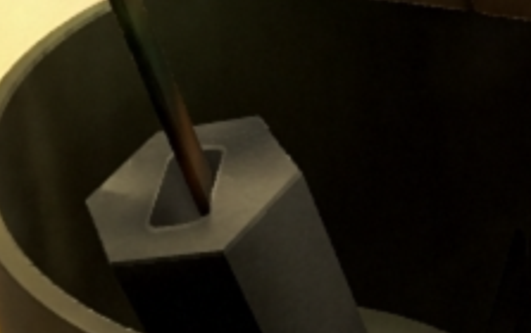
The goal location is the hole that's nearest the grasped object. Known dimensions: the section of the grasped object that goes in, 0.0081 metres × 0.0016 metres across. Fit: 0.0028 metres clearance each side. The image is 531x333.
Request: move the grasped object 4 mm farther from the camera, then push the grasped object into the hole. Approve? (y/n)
No. Tilt the grasped object's rear end 2.6° left, pivoting on its leading end. Turn it 10.4° clockwise, as seen from its rear end. Then make that move, and slide it straight in.

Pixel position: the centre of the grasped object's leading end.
[206, 195]

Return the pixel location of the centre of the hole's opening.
[186, 186]

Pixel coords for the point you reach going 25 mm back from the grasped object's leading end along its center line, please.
[136, 19]

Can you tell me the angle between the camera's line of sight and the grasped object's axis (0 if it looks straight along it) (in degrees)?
52.3°

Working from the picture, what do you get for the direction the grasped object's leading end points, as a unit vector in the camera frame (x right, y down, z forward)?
[0.38, 0.77, 0.51]

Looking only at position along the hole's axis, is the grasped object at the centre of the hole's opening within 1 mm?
yes

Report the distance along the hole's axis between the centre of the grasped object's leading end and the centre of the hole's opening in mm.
0 mm

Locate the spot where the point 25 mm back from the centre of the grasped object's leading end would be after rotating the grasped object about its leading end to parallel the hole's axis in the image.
[124, 21]

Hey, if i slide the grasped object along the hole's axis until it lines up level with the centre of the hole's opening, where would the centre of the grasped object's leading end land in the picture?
[208, 198]

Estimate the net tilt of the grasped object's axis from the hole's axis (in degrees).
3.1°
